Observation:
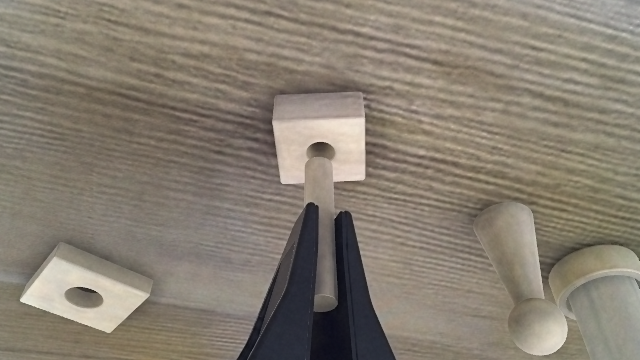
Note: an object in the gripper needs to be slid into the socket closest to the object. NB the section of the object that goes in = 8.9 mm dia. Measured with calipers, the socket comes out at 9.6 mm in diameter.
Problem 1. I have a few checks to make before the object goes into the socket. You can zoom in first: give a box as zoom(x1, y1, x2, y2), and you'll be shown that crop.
zoom(210, 40, 410, 240)
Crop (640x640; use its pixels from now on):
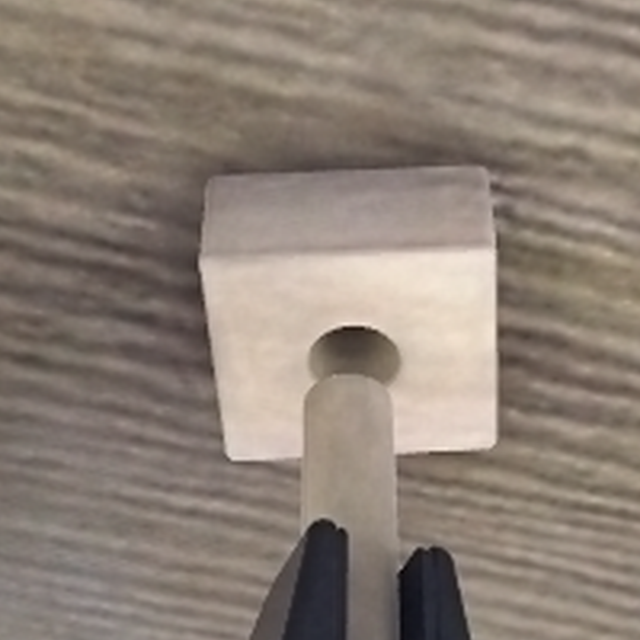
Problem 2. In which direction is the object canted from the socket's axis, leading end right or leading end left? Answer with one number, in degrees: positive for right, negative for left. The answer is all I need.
-1
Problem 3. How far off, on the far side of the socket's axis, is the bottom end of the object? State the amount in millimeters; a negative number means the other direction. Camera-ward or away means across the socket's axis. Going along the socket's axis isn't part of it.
-6.9
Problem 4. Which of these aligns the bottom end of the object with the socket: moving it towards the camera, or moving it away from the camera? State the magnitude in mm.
6.9 mm away
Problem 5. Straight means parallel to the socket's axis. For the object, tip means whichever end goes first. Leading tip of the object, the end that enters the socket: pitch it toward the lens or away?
Away
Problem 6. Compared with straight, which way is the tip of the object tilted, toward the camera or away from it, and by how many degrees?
Toward the camera, 5°
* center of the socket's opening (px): [354, 364]
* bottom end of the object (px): [347, 401]
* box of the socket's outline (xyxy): [308, 329, 399, 398]
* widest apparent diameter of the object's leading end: 90 px
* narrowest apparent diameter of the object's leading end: 61 px
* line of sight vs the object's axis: 47 degrees
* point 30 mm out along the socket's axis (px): [355, 573]
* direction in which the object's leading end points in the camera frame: [-0.02, -0.75, 0.66]
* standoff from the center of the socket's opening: 13.5 mm
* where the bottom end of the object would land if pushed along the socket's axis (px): [347, 314]
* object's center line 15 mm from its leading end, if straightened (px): [348, 510]
